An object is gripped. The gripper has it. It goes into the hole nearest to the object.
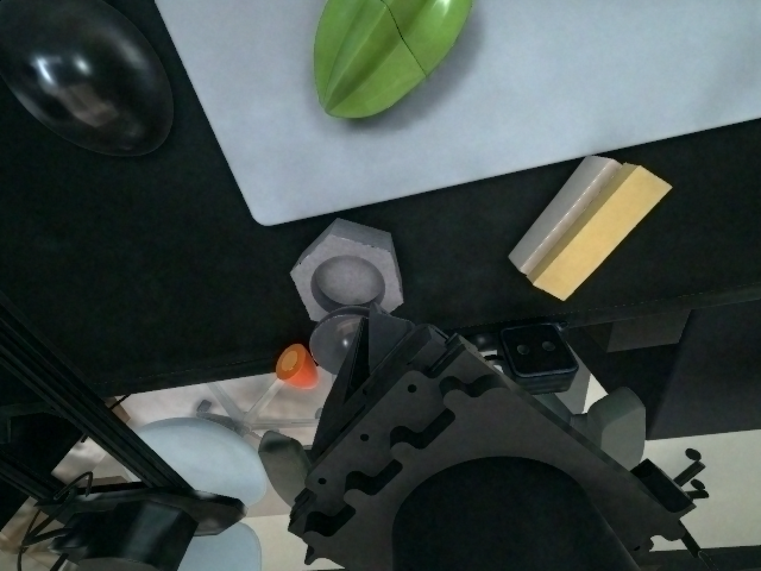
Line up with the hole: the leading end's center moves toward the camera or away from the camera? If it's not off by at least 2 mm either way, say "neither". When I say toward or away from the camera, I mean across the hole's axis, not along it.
Toward

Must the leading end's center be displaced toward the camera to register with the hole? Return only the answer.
Yes

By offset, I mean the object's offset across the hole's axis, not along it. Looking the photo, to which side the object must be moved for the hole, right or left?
Left

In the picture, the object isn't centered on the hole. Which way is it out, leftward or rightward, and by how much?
Rightward, 10.0 mm
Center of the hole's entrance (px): (348, 288)
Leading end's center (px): (357, 321)
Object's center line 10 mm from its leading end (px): (356, 331)
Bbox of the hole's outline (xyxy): [310, 255, 385, 317]
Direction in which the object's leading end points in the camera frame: [0.03, -0.53, 0.85]
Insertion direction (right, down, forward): [0.02, -0.51, 0.86]
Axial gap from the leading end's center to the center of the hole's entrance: 7.8 mm
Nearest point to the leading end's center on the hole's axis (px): (346, 295)
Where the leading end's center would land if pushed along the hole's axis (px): (358, 314)
